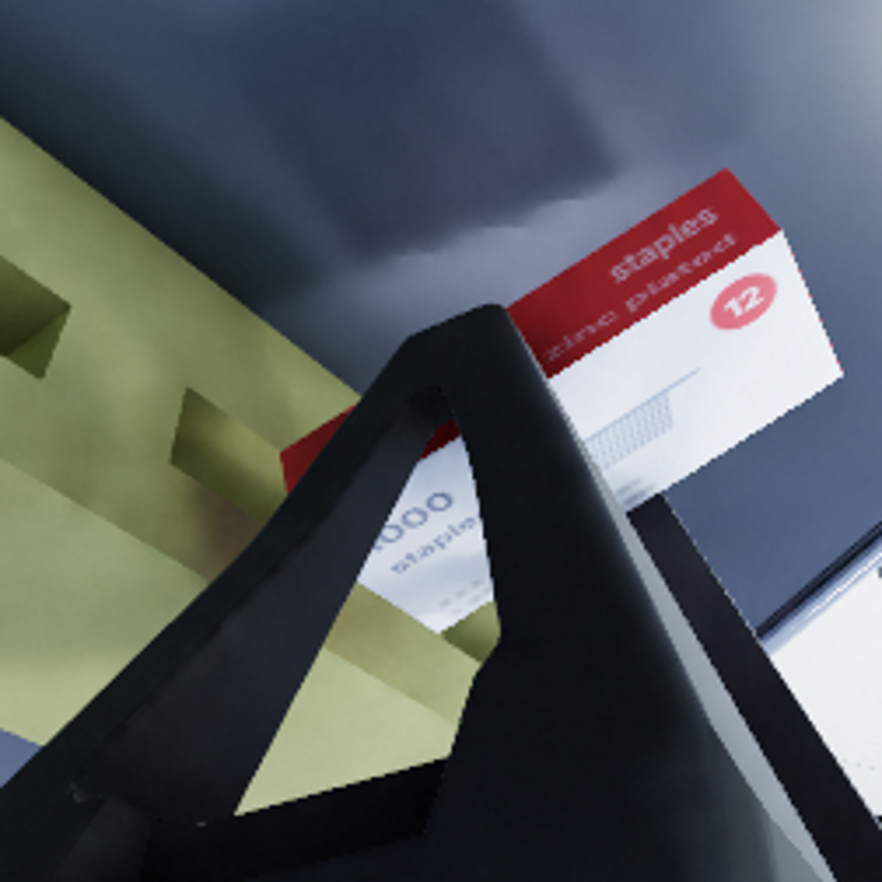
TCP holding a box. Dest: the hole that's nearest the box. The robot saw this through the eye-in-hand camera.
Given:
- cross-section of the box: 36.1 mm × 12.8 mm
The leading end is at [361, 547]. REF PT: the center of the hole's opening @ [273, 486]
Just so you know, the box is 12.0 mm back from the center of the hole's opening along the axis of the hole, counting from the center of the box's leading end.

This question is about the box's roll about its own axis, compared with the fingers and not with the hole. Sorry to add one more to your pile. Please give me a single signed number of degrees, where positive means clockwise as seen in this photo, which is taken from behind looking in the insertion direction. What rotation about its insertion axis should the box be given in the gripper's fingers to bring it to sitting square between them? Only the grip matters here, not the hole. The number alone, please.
15

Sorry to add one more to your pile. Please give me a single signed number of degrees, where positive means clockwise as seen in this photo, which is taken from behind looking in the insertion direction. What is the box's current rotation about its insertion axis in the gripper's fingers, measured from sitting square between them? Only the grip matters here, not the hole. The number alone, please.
-15

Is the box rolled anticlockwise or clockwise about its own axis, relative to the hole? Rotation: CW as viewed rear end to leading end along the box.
Anticlockwise

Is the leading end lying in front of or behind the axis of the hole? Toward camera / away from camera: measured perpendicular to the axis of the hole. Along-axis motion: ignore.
In front

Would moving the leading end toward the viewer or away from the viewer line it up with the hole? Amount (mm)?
5.8 mm away

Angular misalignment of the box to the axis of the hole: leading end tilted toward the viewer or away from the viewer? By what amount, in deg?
13 deg toward
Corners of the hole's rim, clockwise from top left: [186, 385], [358, 505], [357, 584], [168, 462]
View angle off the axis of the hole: 55 deg
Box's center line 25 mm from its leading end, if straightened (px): [510, 456]
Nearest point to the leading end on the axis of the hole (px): [335, 445]
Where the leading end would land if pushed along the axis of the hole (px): [294, 589]
